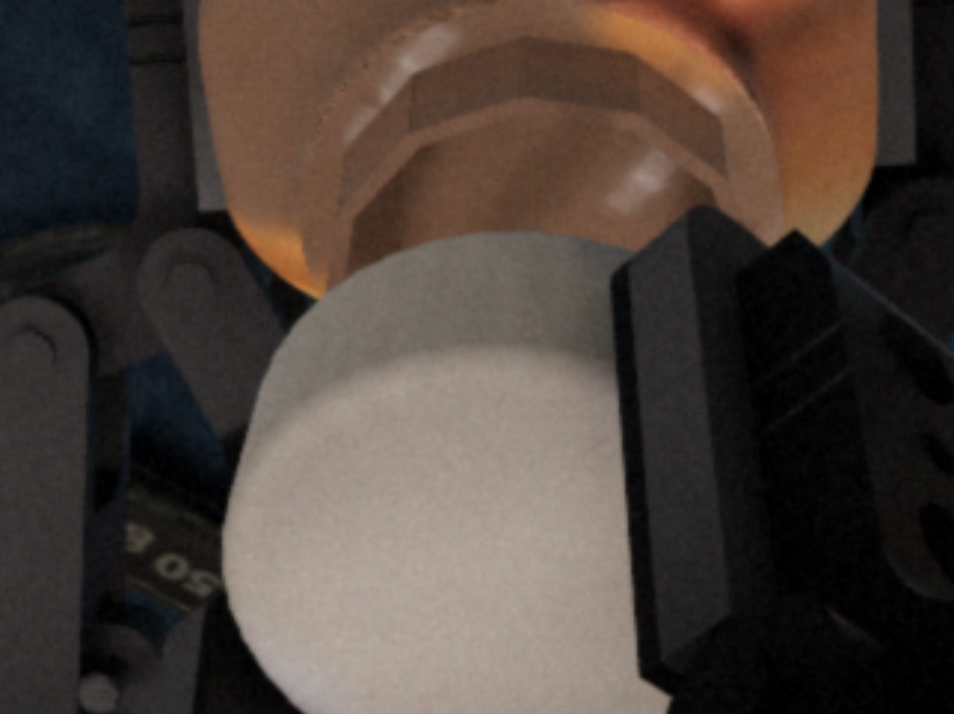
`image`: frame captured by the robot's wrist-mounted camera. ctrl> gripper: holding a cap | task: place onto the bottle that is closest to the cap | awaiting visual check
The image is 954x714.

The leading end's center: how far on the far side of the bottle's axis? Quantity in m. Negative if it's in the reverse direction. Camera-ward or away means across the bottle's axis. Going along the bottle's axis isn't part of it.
-0.0005
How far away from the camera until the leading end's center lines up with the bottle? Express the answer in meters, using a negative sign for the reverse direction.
+0.0005
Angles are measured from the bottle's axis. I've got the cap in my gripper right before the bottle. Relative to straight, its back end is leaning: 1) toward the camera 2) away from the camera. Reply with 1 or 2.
2
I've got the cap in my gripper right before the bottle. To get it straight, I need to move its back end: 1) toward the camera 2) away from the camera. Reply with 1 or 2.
1
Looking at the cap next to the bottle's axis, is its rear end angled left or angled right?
Left
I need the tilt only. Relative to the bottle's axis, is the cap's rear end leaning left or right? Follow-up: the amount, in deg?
Left, 4°
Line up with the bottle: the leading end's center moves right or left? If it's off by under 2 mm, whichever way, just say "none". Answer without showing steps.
none
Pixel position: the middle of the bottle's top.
(539, 291)
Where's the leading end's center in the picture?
(532, 461)
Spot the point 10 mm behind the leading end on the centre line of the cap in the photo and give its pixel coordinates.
(521, 552)
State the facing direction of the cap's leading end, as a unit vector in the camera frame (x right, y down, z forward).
[0.15, -0.61, 0.77]
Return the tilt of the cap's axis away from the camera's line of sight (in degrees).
39°
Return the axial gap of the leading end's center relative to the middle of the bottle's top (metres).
0.0241 m
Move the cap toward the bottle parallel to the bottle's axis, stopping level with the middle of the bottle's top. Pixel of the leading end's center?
(533, 285)
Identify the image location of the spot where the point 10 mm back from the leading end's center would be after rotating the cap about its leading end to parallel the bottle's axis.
(532, 547)
